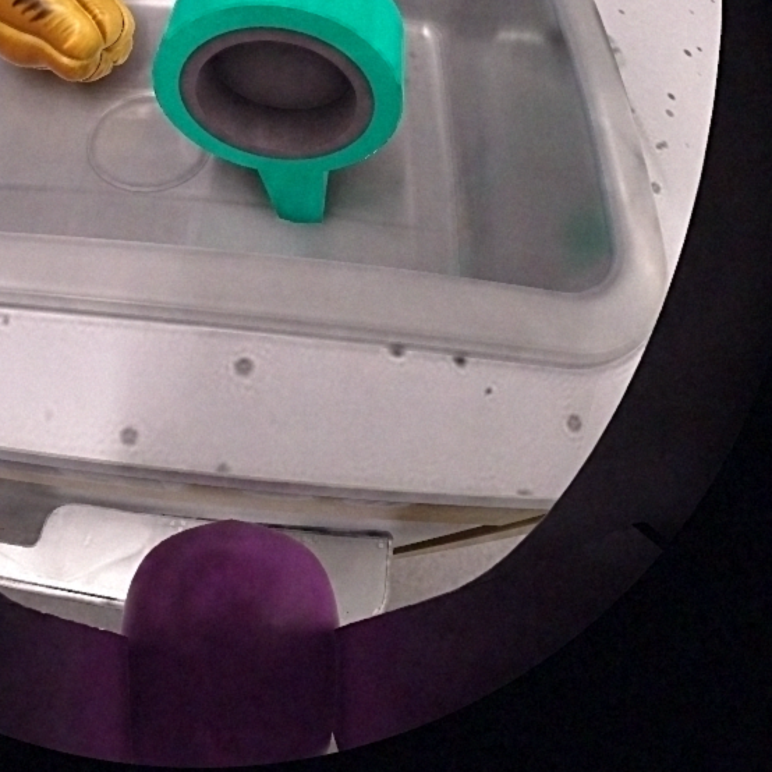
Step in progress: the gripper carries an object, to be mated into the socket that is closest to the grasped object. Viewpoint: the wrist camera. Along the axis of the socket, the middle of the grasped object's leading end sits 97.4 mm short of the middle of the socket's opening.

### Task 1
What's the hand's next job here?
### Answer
Swing the object's rear end 9 degrees left and 3 degrees away from the camera, pivoting on its leading end. Shift the object 6.2 mm left and 2.8 mm away from the camera. Then push it straight in.
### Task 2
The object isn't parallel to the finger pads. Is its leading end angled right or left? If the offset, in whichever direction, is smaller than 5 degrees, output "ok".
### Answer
ok
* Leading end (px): [231, 519]
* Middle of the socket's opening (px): [275, 100]
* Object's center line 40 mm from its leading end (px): [229, 742]
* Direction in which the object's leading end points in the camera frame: [0.01, -0.93, 0.37]
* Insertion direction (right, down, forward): [0.17, -0.93, 0.33]
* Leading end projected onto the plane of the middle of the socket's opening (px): [302, 96]
